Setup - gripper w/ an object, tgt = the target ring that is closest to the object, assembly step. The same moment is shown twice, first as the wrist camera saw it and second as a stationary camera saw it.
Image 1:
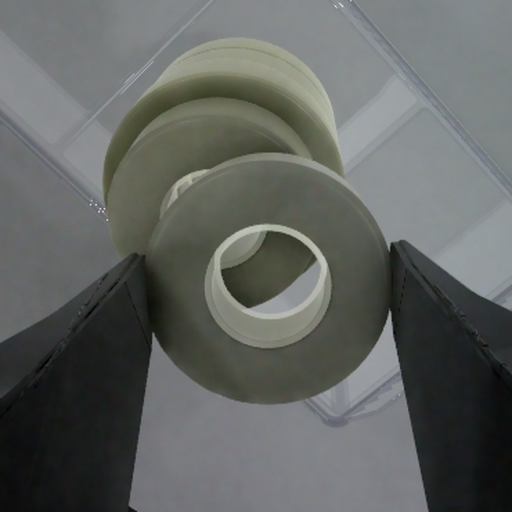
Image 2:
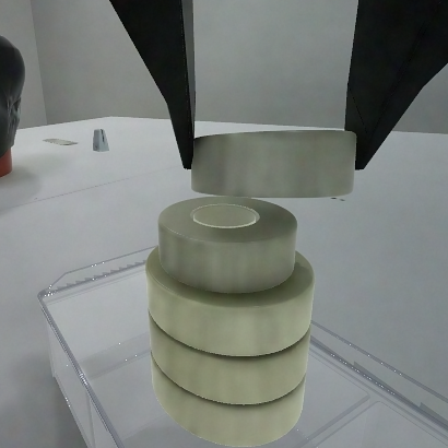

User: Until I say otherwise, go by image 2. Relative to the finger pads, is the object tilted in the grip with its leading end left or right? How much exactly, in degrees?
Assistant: 0°
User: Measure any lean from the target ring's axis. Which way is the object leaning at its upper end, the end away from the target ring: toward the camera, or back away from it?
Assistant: Back away from it
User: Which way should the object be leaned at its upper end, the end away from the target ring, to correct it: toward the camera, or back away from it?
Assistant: Toward the camera
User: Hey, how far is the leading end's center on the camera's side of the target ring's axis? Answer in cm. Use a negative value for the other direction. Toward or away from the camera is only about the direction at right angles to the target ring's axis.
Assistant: 0.5
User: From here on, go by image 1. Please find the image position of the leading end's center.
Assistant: (270, 264)
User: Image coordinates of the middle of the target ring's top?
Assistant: (213, 220)
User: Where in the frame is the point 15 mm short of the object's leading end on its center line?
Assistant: (268, 282)
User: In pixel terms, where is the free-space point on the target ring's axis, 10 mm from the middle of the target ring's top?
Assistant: (208, 239)
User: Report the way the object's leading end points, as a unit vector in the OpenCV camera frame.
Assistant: [-0.03, -0.13, 0.99]
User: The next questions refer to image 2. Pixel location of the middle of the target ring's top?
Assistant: (223, 214)
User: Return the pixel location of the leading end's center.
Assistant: (265, 191)
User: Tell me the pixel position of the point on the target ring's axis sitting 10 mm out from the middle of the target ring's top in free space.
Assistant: (224, 188)
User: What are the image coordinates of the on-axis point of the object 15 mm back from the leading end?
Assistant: (267, 145)
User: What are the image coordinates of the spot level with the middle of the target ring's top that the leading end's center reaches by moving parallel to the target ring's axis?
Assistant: (263, 221)
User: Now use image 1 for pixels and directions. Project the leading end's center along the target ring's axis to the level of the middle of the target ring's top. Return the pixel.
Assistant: (272, 243)
